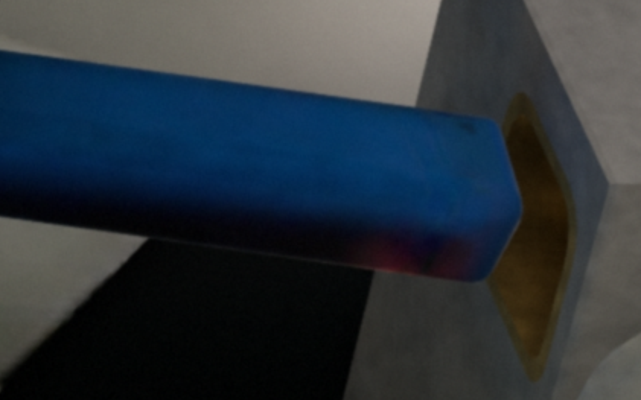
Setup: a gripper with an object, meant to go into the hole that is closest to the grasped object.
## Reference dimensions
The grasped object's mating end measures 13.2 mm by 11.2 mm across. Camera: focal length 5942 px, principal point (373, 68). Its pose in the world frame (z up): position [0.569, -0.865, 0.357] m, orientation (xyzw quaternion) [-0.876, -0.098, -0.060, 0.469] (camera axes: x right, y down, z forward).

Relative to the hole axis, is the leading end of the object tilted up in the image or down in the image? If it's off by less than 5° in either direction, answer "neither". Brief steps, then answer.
Leading end at (499, 201)
30 mm back along its center line: (195, 159)
If it were straight, that would be at (179, 198)
The difference has a component of 39.2 px up in the image
At about 11.35 px/mm, that's 39.2 / 11.35 = 3.5 mm
Its tail end leans asin(3.5 / 30) = 7° that way, so its leading end points down in the image
Final answer: down
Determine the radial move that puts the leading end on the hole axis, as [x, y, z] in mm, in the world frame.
[-0.7, 1.8, -5.0]
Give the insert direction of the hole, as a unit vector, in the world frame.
[0.93, 0.36, 0.00]
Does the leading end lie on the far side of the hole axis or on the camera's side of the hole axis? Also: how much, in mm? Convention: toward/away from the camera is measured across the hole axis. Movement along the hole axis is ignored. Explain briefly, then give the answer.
Leading end at (499, 201), hole at (526, 233)
Gap along the axis ≈ 4.3 mm
Pushed straight in, it lands at (544, 201)
Its miss has a component of 17.1 px towards the camera
Scale that way ≈ 3.77 px/mm
Offset = 17.1 / 3.77 = 4.5 mm
Final answer: camera's side, 4.5 mm
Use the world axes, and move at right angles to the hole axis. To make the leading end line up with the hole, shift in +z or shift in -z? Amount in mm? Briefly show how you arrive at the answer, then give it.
Move down in the image ≈ 2.8 mm, along [0.22, -0.56, -0.80]
Move away from the camera ≈ 4.5 mm, along [-0.29, 0.74, -0.60]
z: 2.8 × -0.8 + 4.5 × -0.6 = -4.9 mm
Final answer: -z, 4.9 mm
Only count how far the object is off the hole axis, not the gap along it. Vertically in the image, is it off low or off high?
High
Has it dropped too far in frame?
No
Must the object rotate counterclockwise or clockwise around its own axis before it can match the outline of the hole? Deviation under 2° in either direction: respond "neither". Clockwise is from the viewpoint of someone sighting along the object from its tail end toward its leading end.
counterclockwise
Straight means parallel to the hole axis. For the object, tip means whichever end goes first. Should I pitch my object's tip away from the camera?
No.
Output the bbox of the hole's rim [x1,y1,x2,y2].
[484, 114, 568, 357]
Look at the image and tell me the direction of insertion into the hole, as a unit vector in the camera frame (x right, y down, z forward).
[0.95, 0.02, 0.31]
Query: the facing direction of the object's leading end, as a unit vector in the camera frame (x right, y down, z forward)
[0.90, 0.13, 0.42]
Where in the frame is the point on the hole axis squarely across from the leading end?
(482, 232)
